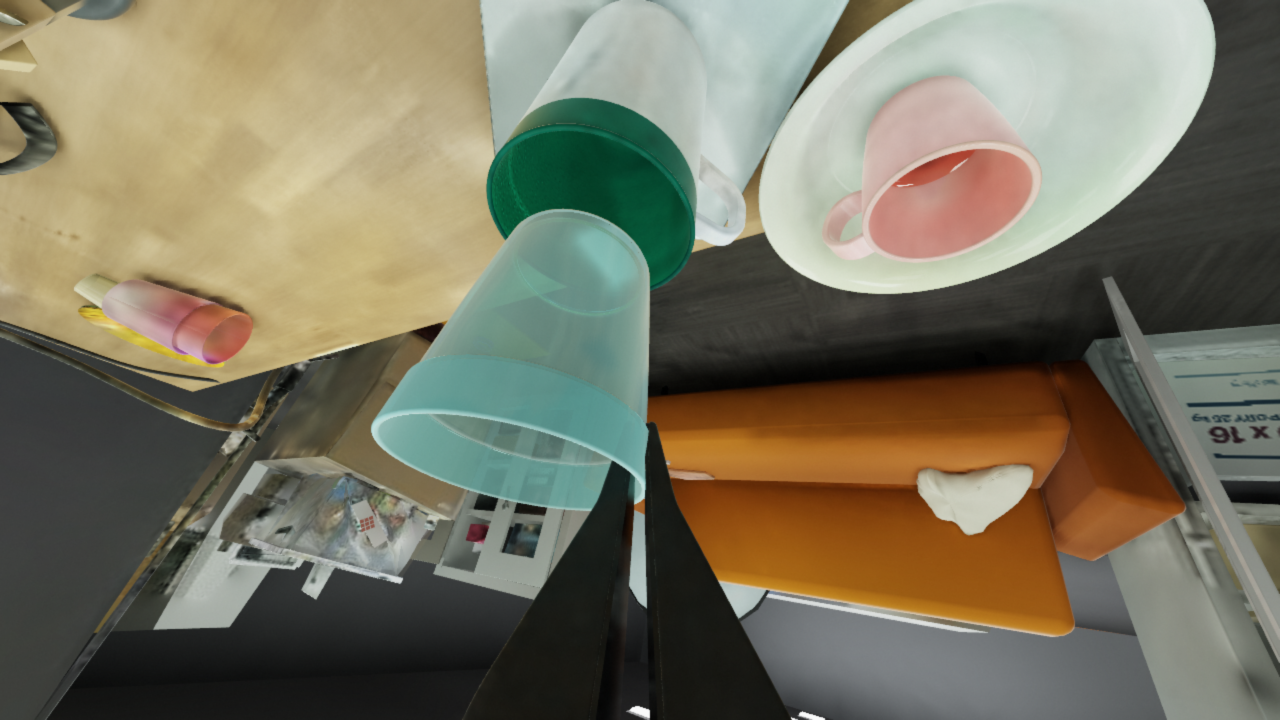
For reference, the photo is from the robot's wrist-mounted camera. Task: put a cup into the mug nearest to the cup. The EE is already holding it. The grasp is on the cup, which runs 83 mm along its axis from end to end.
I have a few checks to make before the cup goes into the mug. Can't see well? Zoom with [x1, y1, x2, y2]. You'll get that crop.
[250, 60, 820, 630]
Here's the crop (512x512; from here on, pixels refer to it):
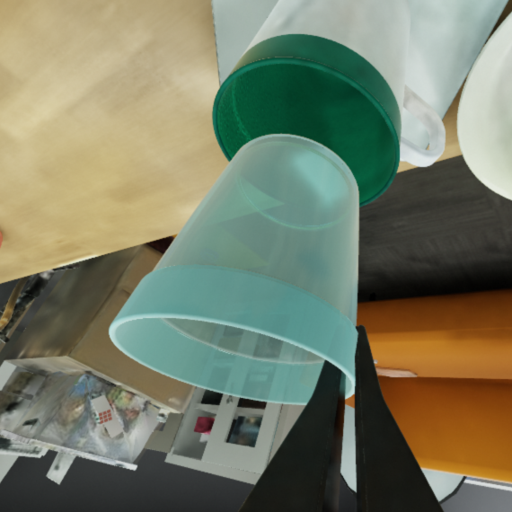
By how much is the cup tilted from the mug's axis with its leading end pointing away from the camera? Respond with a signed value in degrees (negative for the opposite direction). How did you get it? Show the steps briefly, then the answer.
Leading end at (296, 186)
50 mm back along its center line: (265, 282)
If it were straight, that would be at (264, 286)
The difference has a component of 4.0 px closer to the camera
At about 1.1 px/mm, that's 4.0 / 1.1 = 3.6 mm
Its tail end leans asin(3.6 / 50) = 4° that way, so its leading end points farther from the camera
=> 4
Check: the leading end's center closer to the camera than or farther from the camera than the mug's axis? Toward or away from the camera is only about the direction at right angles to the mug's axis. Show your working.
Leading end at (296, 186), mug at (305, 152)
Gap along the axis ≈ 3.2 mm
Pushed straight in, it lands at (298, 181)
Its miss has a component of 29.5 px farther from the camera
Scale that way ≈ 1.63 px/mm
Offset = 29.5 / 1.63 = 18.1 mm
=> farther
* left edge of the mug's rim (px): (215, 117)
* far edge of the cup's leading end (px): (284, 223)
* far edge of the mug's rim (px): (289, 203)
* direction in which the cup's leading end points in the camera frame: [0.14, -0.82, 0.55]
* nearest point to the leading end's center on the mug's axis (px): (304, 158)
